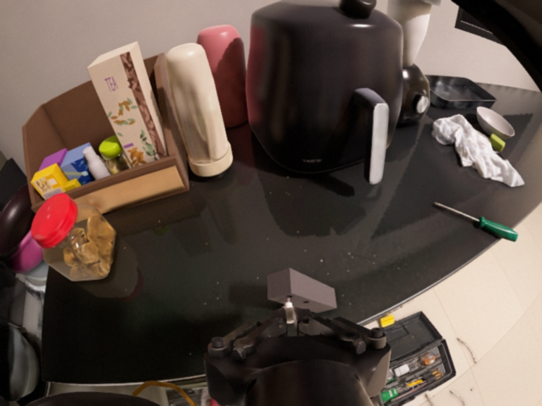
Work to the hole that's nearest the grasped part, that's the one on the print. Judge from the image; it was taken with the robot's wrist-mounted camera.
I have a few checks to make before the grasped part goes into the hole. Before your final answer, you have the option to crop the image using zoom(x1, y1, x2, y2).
zoom(230, 270, 330, 370)
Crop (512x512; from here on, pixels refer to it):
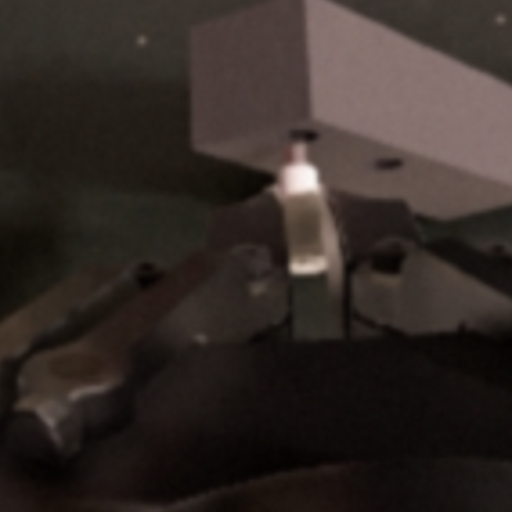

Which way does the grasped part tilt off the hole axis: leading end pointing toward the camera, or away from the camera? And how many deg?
away, 7 deg

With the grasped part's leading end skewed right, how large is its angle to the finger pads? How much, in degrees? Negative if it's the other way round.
0

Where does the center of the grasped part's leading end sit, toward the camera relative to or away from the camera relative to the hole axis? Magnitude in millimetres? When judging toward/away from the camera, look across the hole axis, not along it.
Can't tell exactly from this view: somewhere between 5.0 mm toward and 6.0 mm away. I'd look again from closer, or from another side.

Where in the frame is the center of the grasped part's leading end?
(295, 145)

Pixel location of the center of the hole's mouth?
(296, 137)

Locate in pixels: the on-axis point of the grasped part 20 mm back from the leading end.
(301, 247)

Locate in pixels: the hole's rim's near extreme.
(296, 130)

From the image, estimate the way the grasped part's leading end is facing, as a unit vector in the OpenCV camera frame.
[-0.02, -0.70, 0.72]

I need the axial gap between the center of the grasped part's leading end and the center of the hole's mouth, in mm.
1.5 mm

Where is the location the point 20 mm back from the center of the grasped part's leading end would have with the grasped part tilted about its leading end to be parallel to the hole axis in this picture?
(300, 250)

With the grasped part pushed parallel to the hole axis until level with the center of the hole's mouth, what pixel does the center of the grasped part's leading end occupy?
(294, 137)

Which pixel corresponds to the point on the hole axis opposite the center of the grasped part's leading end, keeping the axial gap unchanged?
(296, 145)

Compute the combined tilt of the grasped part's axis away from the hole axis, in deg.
7 deg

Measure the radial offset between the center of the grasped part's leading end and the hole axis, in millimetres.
0.4 mm
